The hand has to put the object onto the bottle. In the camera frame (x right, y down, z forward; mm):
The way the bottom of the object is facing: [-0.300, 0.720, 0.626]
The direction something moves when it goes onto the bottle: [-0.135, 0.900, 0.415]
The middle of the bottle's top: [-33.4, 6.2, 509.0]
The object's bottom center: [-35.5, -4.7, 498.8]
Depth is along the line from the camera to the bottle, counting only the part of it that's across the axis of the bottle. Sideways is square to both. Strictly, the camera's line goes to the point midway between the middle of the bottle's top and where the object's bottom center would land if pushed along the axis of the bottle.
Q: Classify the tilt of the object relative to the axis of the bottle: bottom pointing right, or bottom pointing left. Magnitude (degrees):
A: Left, 10°

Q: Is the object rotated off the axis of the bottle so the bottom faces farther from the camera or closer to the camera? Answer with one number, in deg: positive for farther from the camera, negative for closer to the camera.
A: +16

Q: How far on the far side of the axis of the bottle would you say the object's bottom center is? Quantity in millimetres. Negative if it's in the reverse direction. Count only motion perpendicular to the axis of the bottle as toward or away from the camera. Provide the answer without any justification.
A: -5

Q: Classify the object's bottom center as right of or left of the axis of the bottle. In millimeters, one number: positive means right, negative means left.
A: -4
